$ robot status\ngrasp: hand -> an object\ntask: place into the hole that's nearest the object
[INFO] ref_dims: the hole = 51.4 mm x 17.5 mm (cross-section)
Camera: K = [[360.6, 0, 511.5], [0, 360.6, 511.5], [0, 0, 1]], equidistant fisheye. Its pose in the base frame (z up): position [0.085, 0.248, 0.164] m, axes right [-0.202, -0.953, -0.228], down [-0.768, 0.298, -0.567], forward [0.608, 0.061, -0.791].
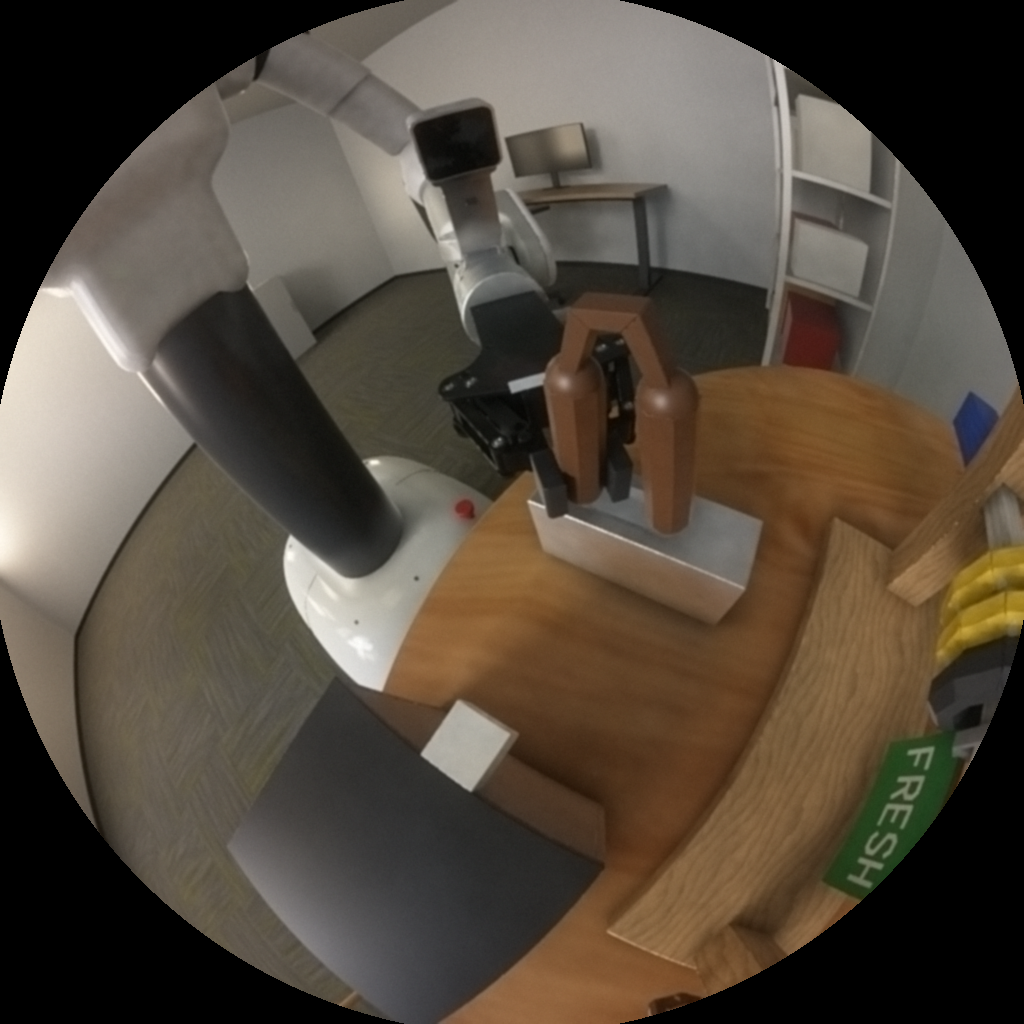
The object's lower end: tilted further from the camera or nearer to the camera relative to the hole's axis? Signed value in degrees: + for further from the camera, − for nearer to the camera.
1.3
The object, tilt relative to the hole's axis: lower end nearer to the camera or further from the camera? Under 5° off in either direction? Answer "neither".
neither
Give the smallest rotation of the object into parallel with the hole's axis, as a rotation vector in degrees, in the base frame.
[2, 1, 0]
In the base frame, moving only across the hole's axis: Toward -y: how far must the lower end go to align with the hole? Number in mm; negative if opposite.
3.3
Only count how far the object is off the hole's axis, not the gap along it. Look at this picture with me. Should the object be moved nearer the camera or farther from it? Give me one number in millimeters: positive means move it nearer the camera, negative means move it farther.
-8.4 mm
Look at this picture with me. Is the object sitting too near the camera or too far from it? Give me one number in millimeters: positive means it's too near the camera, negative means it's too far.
+8.4 mm
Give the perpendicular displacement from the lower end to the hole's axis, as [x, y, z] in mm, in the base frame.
[7.7, -3.3, 0.0]
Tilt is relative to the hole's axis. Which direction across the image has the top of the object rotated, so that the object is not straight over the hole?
Left
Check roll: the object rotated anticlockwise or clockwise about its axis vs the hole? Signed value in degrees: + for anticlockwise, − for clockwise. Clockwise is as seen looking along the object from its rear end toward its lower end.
1.8
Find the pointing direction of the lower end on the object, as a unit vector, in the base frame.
[0.01, -0.04, -1.00]
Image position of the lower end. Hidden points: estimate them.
(624, 510)
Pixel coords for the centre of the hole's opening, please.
(624, 502)
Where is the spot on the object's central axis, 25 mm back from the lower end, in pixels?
(623, 467)
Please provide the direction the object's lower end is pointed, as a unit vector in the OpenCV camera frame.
[0.26, 0.55, 0.79]
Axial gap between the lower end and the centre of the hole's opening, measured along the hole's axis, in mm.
6.8 mm
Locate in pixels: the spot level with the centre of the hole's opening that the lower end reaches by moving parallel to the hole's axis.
(624, 520)
